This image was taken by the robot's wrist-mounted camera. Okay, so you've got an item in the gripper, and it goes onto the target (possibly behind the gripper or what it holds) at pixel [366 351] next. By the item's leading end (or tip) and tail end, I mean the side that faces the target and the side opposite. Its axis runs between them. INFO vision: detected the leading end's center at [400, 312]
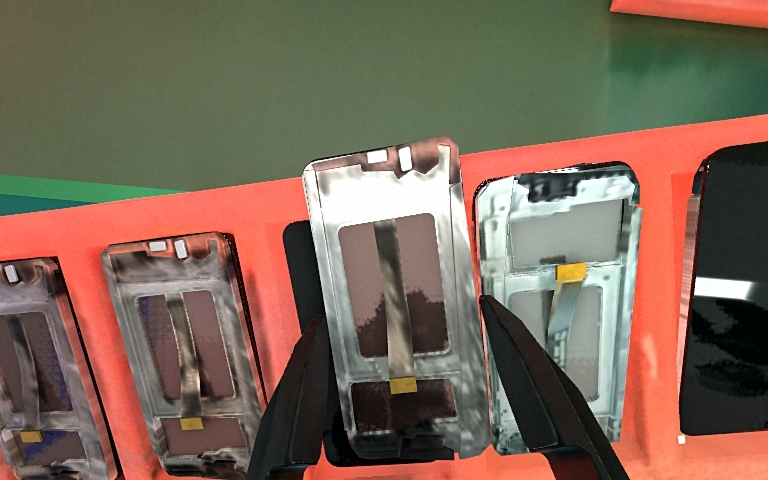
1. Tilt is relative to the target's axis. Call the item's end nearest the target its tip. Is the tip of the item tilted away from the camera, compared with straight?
Yes

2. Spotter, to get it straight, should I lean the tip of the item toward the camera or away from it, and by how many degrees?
Toward the camera, 2°

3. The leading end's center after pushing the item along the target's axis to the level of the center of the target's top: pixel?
[400, 301]

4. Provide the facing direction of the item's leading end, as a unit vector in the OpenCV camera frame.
[0.05, -0.13, 0.99]

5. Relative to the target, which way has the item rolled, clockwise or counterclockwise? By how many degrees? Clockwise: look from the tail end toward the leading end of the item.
counterclockwise, 1°

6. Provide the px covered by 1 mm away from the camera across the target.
1.6

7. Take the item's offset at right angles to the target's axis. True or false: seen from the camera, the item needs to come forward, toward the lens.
False

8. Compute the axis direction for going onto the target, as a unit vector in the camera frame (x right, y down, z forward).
[0.05, -0.16, 0.99]
